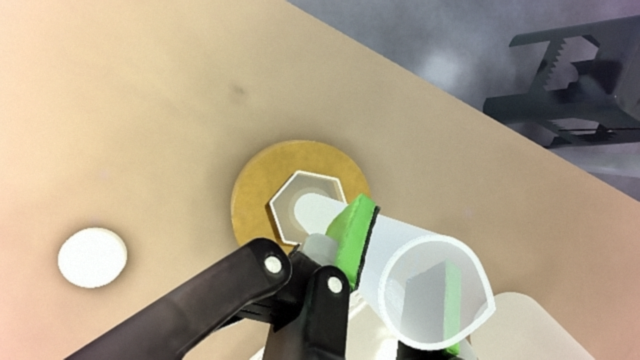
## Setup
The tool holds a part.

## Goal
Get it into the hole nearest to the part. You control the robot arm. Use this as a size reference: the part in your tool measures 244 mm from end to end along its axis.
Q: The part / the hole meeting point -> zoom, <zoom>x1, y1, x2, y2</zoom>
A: <zoom>200, 30, 530, 360</zoom>
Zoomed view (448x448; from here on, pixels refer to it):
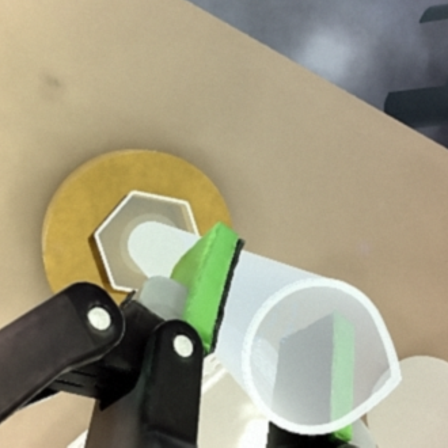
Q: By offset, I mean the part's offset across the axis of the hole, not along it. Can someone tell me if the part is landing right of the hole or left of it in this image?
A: It's landing right of it.
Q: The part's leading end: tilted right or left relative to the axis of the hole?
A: Right
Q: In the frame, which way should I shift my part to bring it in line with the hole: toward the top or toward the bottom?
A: bottom
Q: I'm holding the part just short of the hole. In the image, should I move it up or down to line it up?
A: down
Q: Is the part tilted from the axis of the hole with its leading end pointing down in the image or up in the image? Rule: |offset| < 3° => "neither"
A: Down
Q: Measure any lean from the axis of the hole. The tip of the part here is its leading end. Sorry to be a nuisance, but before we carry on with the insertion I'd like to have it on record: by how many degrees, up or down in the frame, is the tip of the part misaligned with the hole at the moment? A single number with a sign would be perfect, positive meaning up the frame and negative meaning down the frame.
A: -6°
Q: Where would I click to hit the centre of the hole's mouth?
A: [143, 248]
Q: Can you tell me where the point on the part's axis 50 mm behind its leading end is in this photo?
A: [162, 252]
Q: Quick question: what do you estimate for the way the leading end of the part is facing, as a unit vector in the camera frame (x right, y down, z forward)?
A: [-0.17, -0.02, 0.99]
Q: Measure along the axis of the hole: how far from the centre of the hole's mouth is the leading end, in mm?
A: Hard to tell from this far: roughly 4 to 40 mm. A closer look would help.
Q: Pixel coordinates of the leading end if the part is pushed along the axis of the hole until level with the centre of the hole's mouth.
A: [147, 241]
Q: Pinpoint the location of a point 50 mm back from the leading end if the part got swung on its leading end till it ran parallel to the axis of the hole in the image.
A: [170, 261]
